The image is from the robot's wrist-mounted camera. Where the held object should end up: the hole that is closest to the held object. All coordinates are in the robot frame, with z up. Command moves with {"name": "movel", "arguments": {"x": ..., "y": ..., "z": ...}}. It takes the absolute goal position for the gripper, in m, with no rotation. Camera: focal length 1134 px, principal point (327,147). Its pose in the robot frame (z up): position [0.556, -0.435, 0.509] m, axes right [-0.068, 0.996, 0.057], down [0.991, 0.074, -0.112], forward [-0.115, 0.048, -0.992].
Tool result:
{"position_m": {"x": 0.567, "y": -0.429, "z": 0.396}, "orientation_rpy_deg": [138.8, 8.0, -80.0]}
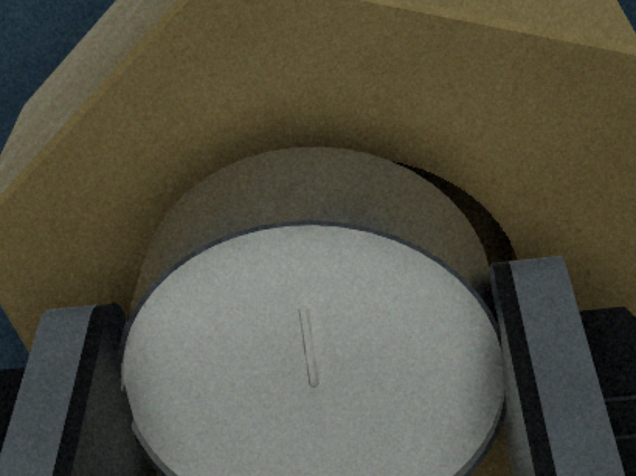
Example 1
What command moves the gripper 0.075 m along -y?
{"name": "movel", "arguments": {"x": 0.567, "y": -0.504, "z": 0.396}}
